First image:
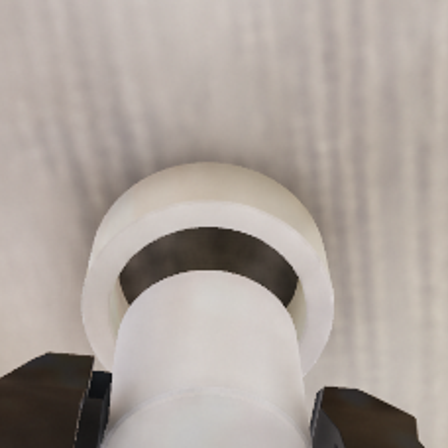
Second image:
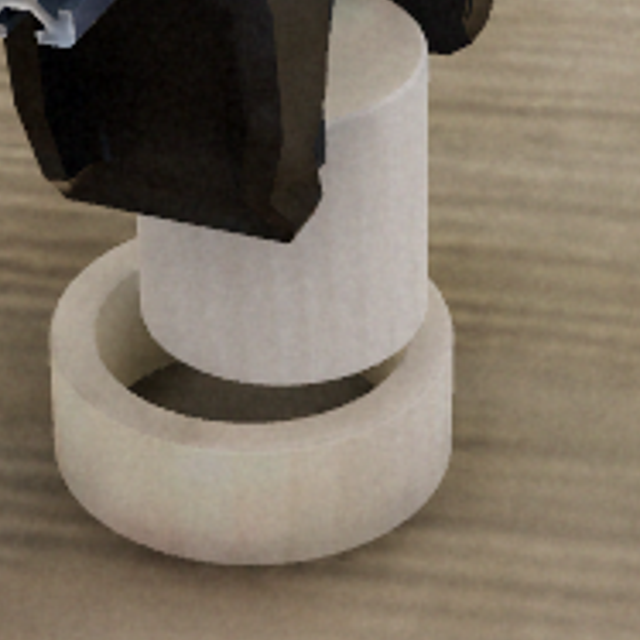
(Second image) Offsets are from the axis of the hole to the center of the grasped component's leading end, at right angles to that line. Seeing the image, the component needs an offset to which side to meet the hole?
The left
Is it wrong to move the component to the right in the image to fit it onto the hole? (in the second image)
Yes
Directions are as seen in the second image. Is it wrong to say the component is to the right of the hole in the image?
No
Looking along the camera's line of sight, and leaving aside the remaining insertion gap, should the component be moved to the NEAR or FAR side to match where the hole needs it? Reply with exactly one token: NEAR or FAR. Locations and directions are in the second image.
FAR
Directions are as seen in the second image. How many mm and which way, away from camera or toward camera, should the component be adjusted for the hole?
1.2 mm away from the camera.
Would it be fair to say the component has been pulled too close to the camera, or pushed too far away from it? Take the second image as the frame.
pulled
